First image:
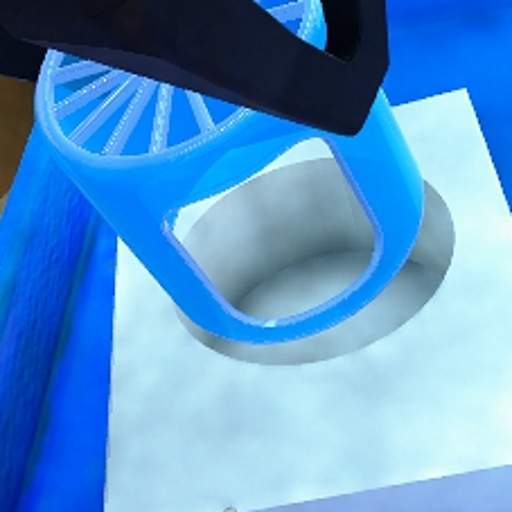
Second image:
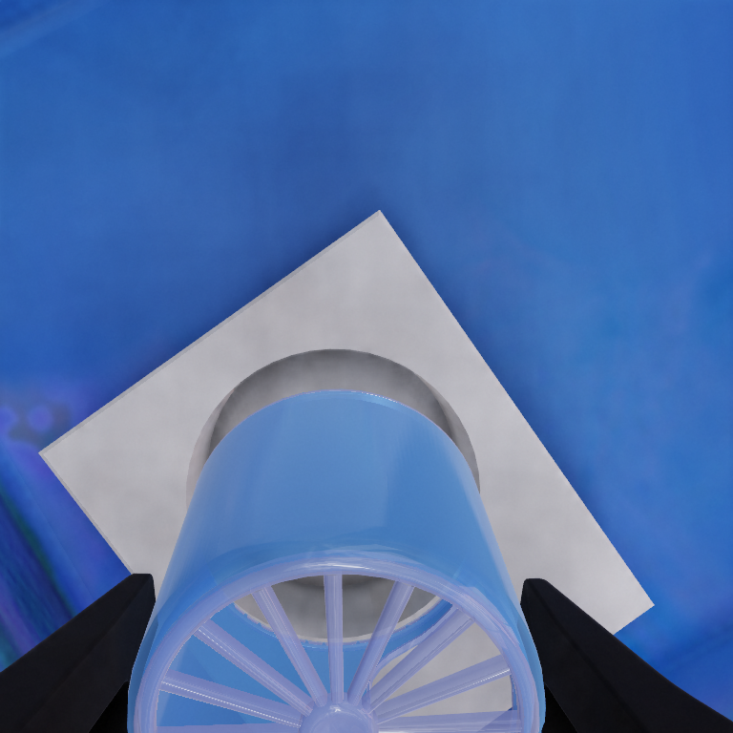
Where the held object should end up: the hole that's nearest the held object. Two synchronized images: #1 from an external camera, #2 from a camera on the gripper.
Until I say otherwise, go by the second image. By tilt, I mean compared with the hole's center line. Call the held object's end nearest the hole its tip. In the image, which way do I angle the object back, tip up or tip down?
Tip down
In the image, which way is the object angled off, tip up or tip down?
Tip up
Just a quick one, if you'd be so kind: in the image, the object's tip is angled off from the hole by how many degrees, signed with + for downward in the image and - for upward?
-13°
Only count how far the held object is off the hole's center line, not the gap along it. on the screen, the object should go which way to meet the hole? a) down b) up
b
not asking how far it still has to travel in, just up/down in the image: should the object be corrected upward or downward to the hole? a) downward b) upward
b
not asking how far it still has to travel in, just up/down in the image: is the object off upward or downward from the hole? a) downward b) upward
a
